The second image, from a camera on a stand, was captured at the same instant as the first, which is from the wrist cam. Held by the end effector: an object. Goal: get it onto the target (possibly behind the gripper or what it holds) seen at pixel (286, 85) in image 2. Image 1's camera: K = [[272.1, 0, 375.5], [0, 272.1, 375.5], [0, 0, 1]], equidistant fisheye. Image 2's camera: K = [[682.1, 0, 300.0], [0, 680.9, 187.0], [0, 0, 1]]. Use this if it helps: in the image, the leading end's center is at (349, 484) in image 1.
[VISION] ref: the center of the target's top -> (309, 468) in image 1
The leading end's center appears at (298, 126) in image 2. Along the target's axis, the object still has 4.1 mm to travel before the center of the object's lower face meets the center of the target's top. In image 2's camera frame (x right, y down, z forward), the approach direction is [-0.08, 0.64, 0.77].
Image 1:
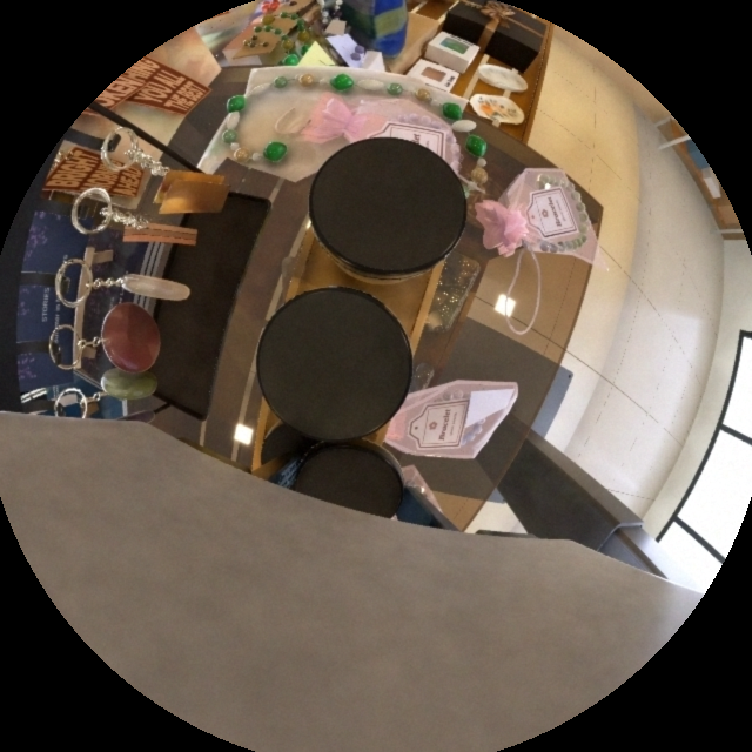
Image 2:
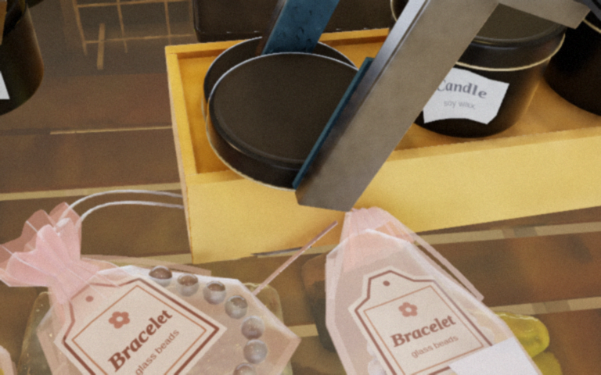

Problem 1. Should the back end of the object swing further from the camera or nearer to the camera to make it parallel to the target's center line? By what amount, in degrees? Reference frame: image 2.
4 deg nearer

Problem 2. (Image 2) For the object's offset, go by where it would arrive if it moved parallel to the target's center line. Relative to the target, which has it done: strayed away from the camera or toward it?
toward

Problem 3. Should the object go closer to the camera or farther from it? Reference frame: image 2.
Farther
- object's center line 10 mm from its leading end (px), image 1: (348, 493)
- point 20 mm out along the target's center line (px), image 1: (303, 487)
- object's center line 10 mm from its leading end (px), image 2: (300, 105)
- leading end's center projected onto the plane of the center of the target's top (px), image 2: (297, 134)
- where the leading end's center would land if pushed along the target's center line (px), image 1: (350, 480)
